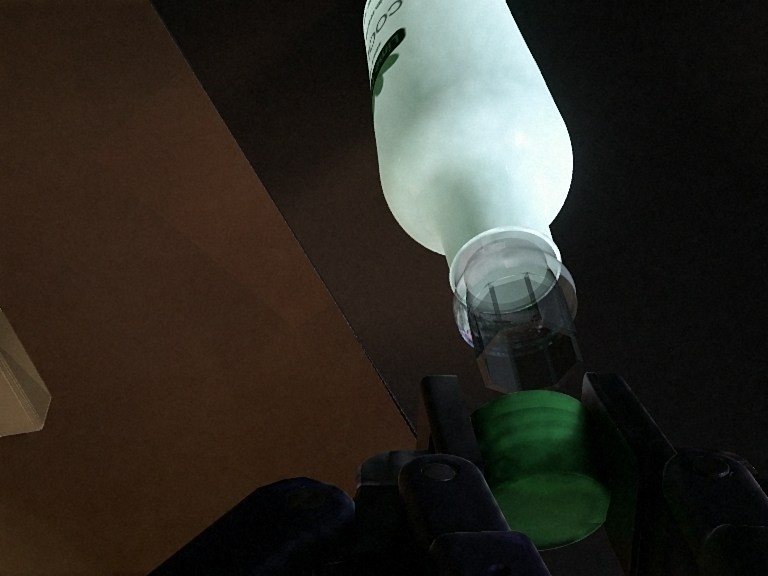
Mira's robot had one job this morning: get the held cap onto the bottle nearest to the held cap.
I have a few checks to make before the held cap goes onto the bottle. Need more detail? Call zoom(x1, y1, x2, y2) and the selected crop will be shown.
zoom(380, 230, 660, 510)
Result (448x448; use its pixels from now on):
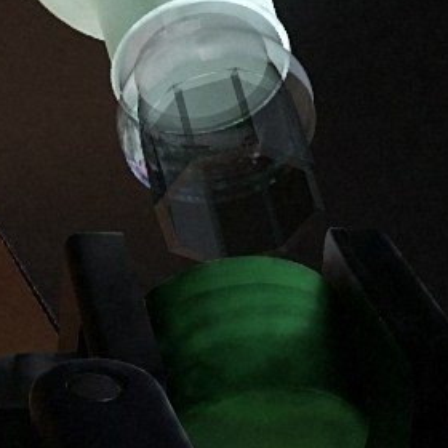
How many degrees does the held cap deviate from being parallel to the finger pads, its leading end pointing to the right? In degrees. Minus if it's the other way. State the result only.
-1
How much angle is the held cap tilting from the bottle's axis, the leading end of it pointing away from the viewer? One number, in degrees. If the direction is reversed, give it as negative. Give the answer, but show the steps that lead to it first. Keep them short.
Leading end at [232, 323]
10 mm back along its center line: [246, 397]
If it were straight, that would be at [250, 393]
The difference has a component of 3.2 px away from the viewer
At about 5.62 px/mm, that's 3.2 / 5.62 = 0.6 mm
Its tail end leans asin(0.6 / 10) = 3° that way, so its leading end points toward the viewer
Answer: -3
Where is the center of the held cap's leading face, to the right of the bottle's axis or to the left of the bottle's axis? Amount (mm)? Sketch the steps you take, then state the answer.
Leading end at [232, 323], bottle at [240, 208]
Gap along the axis ≈ 14.9 mm
Pushed straight on, it lands at [209, 230]
Its miss has a component of 35.9 px to the left
Scale that way ≈ 8.28 px/mm
Offset = 35.9 / 8.28 = 4.3 mm
Answer: Left, 4.3 mm
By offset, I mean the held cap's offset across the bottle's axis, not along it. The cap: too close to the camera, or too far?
Too far
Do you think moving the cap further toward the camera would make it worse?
No
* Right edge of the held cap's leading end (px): [345, 301]
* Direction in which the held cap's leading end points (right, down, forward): [-0.04, -0.69, 0.72]
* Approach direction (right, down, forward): [-0.07, -0.64, 0.76]
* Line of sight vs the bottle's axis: 46°
